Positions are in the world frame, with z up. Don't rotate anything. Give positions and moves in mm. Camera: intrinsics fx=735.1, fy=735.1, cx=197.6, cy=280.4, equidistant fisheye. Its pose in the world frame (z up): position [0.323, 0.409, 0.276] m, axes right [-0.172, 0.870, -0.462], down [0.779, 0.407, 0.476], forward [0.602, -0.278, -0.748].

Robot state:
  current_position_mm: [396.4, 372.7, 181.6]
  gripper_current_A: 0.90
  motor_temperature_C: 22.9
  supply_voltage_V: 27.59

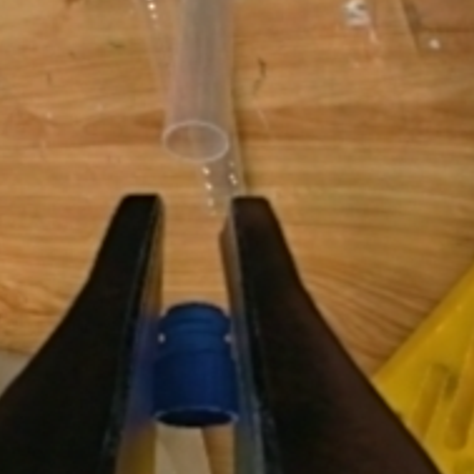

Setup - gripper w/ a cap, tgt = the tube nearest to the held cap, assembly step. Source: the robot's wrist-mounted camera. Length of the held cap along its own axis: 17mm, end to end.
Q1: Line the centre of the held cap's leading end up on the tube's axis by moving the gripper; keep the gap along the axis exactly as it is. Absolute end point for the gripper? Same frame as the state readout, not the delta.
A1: [400.5, 370.5, 180.4]

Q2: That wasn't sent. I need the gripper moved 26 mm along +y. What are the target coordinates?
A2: [396.4, 398.7, 181.6]

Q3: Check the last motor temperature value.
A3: 22.9 C
